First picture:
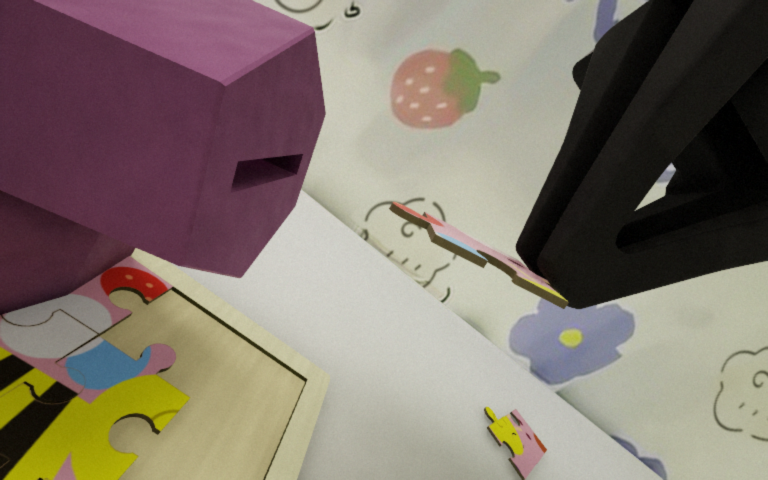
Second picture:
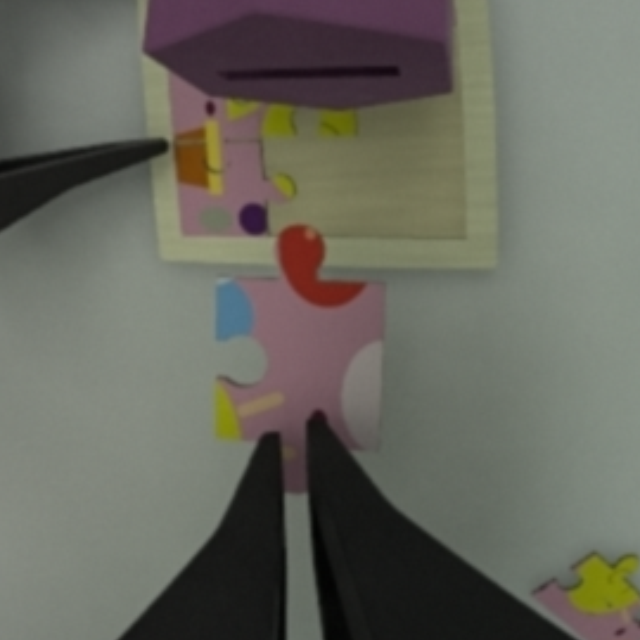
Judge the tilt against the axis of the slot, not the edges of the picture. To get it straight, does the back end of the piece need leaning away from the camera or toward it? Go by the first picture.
Toward the camera

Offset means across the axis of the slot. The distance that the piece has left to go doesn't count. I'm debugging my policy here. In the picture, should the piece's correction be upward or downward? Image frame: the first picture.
Downward

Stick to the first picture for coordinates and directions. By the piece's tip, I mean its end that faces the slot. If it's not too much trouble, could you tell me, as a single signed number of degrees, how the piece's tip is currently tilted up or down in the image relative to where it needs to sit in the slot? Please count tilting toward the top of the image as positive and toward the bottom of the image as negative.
+3°

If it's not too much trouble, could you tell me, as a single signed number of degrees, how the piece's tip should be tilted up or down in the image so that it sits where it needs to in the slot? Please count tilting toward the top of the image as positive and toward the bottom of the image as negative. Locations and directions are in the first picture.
-3°
